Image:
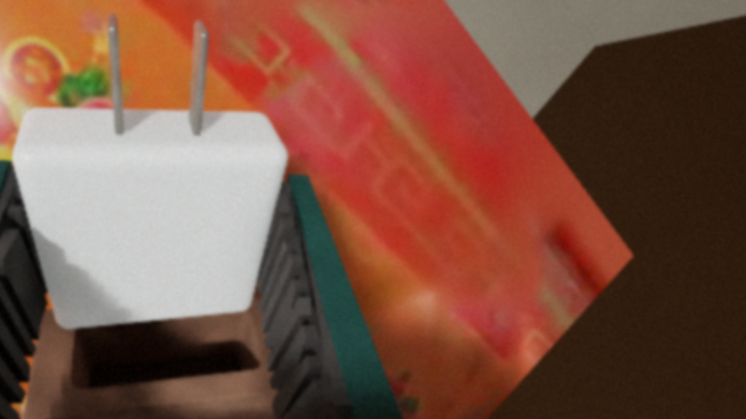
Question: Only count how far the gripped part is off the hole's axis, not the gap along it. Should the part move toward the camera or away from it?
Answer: toward
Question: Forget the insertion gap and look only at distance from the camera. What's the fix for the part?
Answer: Move it toward the camera.
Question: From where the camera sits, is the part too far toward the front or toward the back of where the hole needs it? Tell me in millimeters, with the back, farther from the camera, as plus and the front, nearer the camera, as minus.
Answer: +8 mm
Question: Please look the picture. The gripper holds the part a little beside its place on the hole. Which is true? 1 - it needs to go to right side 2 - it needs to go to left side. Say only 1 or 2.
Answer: 1
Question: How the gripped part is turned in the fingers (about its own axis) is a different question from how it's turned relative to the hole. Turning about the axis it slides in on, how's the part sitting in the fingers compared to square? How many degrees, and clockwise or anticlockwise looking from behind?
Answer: 6 degrees anticlockwise
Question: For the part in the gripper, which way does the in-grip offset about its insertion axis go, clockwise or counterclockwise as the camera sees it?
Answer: counterclockwise
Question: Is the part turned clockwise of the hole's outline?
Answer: No.
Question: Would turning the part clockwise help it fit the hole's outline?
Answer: Yes.
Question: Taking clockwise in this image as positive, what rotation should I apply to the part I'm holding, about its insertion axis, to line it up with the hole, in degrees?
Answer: +2°
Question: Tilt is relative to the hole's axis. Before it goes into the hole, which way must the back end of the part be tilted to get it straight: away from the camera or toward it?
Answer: The back end must be tilted 5° toward the camera.
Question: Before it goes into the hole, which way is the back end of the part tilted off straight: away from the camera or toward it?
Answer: The back end is tilted 5° away from the camera.
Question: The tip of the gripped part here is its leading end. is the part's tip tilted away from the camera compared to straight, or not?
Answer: no
